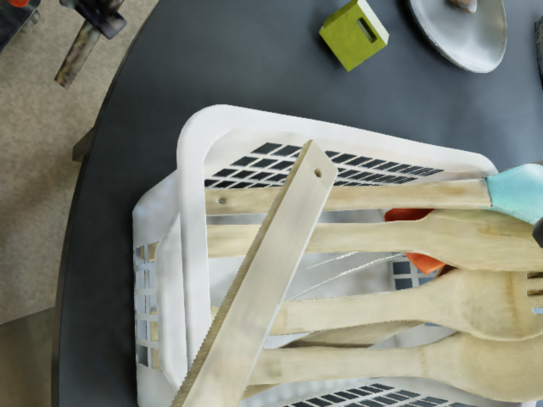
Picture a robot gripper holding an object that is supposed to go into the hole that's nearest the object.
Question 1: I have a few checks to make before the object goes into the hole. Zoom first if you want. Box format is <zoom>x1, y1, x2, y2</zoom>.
<zoom>200, 0, 490, 290</zoom>
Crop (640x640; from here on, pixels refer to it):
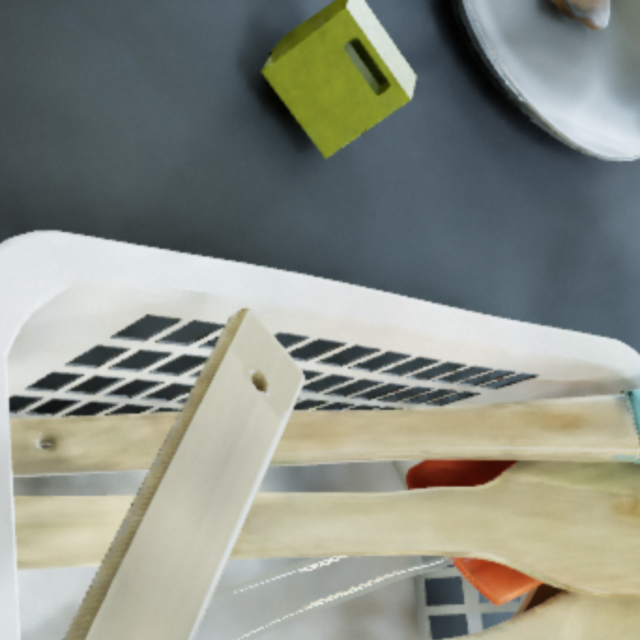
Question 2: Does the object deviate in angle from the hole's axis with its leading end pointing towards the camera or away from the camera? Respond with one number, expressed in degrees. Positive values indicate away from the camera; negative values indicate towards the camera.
-1
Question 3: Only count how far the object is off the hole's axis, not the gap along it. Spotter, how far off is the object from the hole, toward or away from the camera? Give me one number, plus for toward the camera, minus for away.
-2.7 mm
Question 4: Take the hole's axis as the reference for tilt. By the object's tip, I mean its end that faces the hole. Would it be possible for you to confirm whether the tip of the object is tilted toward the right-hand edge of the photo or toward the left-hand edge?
It is tilted toward the right-hand edge.
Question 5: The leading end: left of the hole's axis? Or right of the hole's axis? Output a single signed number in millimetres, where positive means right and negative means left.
-0.6
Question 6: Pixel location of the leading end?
(269, 345)
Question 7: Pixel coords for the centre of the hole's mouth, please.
(367, 66)
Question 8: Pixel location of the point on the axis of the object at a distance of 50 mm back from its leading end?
(208, 462)
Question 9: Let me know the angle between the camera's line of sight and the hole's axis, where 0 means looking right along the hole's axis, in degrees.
16°
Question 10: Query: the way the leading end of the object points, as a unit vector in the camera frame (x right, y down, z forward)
[0.33, -0.55, 0.77]
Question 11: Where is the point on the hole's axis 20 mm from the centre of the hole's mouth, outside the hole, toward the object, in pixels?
(362, 81)
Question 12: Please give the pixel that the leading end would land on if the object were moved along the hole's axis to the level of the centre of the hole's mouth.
(363, 72)
